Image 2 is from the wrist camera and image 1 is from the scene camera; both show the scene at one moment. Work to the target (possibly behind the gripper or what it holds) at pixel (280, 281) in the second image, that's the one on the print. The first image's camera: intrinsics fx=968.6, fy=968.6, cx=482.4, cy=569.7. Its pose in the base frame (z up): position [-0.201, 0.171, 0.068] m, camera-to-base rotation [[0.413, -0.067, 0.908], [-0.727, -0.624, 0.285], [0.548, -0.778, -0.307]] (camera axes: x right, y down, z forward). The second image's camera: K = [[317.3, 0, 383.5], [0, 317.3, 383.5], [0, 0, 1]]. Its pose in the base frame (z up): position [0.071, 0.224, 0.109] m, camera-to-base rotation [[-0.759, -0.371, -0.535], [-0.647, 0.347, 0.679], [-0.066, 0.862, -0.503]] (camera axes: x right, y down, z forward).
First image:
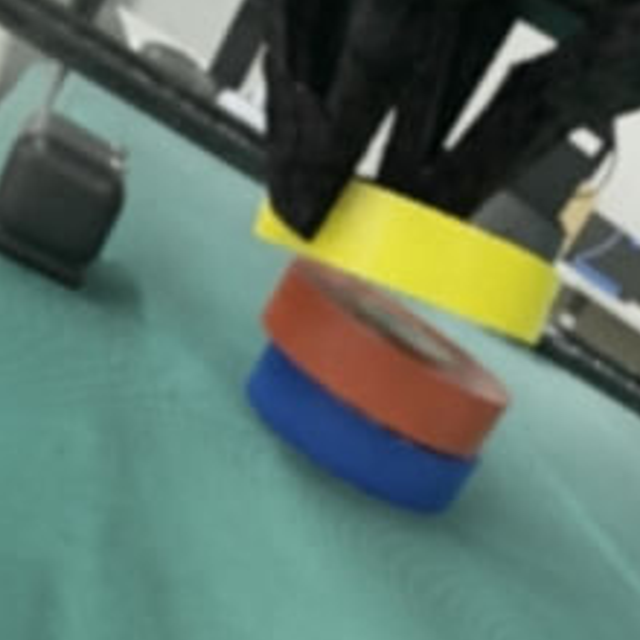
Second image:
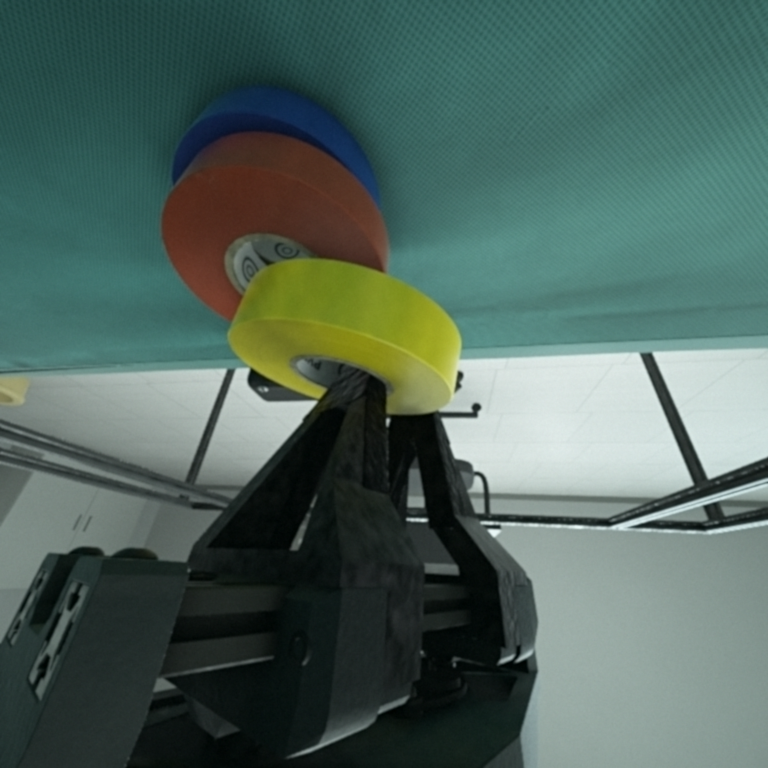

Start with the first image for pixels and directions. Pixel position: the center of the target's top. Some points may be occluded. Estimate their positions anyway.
(406, 329)

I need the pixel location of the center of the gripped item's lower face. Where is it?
(398, 291)

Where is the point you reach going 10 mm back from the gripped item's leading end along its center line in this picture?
(411, 254)

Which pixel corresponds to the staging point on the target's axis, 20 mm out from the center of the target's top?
(443, 269)

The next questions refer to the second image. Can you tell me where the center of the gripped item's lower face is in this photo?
(355, 332)

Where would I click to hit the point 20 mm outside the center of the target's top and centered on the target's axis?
(266, 324)

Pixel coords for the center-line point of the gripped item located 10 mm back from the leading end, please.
(348, 356)

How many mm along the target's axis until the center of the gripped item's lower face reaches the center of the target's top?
11.4 mm

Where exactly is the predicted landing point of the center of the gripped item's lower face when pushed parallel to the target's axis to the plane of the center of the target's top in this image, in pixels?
(358, 309)

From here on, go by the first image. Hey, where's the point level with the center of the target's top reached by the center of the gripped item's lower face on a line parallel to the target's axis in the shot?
(375, 329)

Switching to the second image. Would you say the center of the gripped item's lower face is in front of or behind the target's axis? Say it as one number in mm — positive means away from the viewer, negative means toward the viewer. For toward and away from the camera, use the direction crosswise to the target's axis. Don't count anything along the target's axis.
3.1

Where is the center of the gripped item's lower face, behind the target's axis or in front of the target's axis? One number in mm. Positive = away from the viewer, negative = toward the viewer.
3.1

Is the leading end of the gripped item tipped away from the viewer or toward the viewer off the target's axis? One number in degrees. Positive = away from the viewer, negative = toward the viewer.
-13

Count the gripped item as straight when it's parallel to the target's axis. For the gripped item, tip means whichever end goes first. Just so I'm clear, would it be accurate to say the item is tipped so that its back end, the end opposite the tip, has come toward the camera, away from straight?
No

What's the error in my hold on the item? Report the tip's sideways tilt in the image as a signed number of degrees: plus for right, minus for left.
5°

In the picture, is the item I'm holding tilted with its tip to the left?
No

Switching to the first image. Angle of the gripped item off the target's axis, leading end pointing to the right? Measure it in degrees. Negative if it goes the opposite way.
12

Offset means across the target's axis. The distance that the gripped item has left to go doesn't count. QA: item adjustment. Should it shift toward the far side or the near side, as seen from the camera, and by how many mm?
Far side, 28.8 mm

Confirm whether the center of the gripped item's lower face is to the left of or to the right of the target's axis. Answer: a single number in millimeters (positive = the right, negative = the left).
-7.2

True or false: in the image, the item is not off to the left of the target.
False

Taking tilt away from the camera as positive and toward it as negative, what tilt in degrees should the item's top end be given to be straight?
-7°
